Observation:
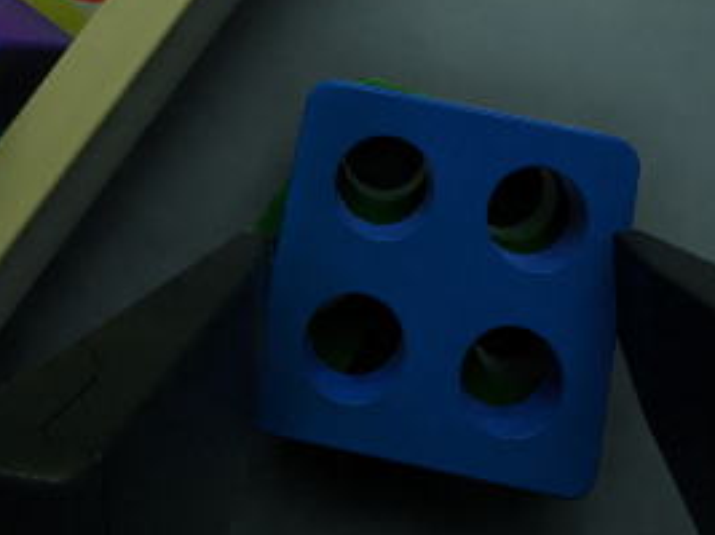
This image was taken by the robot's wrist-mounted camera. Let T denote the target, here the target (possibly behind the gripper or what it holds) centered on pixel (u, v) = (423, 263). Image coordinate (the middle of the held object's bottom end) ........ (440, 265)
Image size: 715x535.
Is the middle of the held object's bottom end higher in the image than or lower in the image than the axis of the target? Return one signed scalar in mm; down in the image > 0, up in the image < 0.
-0.7
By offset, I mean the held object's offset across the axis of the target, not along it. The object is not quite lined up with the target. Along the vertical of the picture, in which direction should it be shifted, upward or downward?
Downward
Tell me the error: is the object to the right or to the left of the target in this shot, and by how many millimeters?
To the right, 2.0 millimeters
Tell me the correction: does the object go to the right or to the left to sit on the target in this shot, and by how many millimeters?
To the left, 2.0 millimeters
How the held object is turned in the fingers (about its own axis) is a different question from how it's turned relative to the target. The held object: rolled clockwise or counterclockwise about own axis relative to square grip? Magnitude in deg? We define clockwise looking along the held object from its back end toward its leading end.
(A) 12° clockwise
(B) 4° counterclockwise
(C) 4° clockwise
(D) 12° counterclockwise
A
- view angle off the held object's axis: 15°
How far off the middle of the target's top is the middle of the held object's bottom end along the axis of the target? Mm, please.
Unclear when looking along the axis: roughly 0 to 6 mm. A side view would settle it.
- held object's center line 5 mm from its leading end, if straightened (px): (444, 275)
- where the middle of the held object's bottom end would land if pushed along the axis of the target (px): (437, 258)
